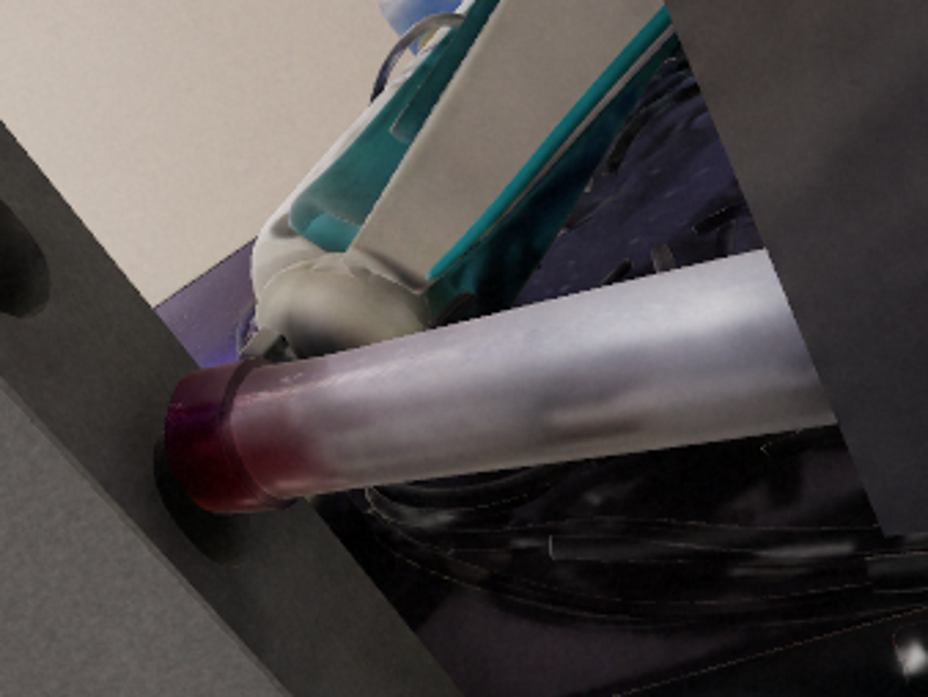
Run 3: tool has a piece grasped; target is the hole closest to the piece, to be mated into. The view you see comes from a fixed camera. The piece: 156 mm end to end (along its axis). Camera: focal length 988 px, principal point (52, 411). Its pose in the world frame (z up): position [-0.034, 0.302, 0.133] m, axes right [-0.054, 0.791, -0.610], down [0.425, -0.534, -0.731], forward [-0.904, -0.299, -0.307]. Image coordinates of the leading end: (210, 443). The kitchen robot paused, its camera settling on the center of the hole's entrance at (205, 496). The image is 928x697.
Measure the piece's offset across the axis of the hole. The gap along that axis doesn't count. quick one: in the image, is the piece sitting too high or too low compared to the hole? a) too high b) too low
a
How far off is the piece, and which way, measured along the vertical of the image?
4.5 mm toward the top
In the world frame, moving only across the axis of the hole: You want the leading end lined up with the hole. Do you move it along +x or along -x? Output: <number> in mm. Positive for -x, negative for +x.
0.4
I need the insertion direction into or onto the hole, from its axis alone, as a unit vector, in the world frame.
[-0.24, -0.97, 0.00]
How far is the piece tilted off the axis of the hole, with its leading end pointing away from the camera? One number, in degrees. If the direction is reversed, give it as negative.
8
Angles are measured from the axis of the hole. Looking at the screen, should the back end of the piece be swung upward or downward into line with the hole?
upward
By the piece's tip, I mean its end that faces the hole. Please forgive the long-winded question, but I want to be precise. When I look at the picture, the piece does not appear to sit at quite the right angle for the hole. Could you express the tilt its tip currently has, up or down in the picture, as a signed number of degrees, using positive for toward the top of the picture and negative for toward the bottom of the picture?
+14°
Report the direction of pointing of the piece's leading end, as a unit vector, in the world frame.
[-0.46, -0.88, 0.14]
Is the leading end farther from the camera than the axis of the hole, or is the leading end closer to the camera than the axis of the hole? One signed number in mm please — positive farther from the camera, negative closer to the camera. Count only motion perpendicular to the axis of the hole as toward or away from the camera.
-2.9
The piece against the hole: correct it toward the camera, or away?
away
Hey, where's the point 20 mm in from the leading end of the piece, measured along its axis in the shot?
(413, 408)
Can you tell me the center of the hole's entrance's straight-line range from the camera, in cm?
10.2 cm
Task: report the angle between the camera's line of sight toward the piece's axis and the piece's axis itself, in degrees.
59
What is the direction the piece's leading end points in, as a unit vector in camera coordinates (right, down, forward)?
[-0.76, 0.17, 0.63]
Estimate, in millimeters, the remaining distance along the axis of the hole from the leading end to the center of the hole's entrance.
4.3 mm
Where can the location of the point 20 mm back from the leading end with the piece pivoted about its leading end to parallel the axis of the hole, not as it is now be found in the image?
(403, 350)
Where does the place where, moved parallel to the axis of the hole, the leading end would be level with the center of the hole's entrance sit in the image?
(174, 460)
